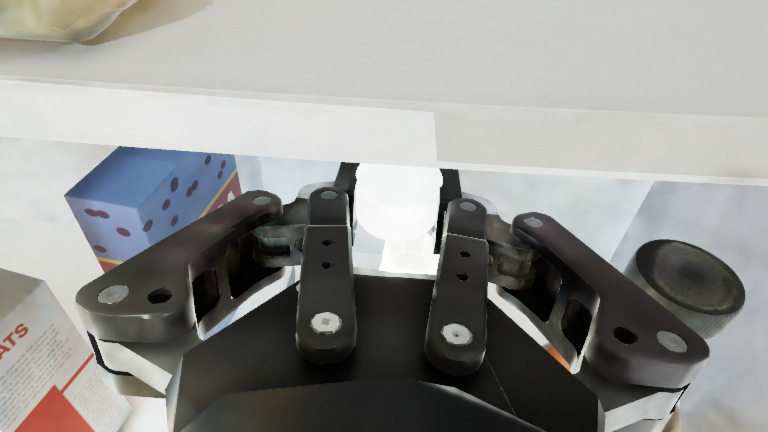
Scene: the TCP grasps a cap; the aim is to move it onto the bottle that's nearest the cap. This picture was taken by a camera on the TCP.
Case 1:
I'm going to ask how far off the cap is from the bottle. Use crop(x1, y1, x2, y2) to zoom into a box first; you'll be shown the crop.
crop(290, 150, 490, 350)
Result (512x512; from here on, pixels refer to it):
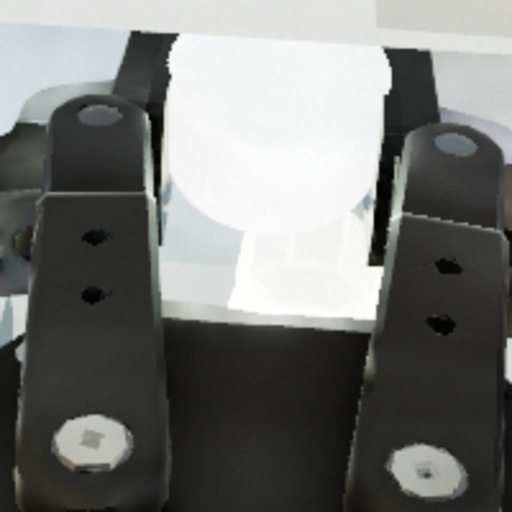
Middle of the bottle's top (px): [314, 257]
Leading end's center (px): [271, 151]
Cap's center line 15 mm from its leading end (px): [279, 76]
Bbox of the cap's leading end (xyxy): [165, 75, 376, 235]
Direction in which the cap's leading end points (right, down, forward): [-0.05, 0.65, 0.76]
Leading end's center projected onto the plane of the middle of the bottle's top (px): [259, 265]
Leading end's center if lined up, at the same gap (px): [331, 144]
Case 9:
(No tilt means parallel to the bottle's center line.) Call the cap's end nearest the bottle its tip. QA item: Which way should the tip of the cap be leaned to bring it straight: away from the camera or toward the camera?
The tip should be leaned 7° toward the camera.
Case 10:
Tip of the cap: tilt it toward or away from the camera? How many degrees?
Toward, 7°
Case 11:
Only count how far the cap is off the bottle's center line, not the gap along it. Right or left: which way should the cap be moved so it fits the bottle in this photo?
right
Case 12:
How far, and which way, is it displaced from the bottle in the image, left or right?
8 mm left
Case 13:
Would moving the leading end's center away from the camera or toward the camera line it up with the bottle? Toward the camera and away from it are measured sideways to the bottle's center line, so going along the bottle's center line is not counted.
Away
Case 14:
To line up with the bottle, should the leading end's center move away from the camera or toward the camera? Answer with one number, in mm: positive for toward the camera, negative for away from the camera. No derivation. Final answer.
-3
